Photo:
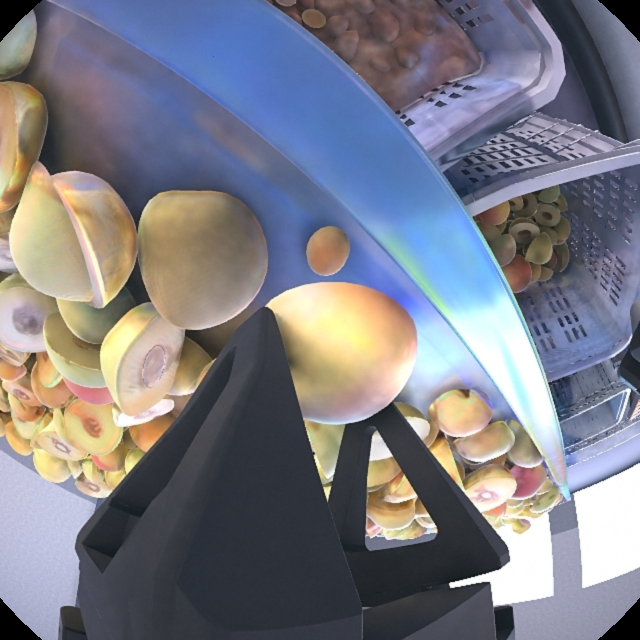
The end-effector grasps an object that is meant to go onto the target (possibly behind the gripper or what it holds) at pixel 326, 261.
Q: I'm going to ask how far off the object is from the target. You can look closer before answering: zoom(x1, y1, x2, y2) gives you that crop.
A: zoom(180, 190, 450, 460)
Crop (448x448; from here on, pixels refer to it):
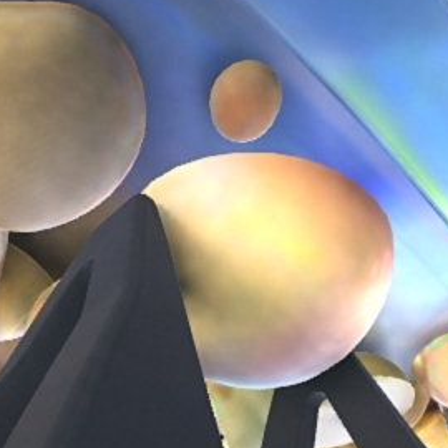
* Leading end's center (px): (255, 259)
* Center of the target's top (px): (243, 119)
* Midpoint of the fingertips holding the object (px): (230, 287)
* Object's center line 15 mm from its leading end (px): (254, 322)
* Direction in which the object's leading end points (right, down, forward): [0.05, -0.71, 0.70]
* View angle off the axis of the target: 35°
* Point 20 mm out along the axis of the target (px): (236, 173)
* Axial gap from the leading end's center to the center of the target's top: 0.034 m
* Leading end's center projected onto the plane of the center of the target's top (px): (262, 154)
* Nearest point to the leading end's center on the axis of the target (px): (230, 223)

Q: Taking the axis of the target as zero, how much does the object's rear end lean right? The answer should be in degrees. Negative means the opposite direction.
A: 2

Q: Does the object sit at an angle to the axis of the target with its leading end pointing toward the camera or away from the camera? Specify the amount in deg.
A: 1° away

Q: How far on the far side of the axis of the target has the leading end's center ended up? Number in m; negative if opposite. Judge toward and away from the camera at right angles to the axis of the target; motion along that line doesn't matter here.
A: 0.010

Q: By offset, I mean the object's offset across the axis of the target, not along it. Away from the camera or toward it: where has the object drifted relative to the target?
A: Away from it
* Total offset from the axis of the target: 0.012 m
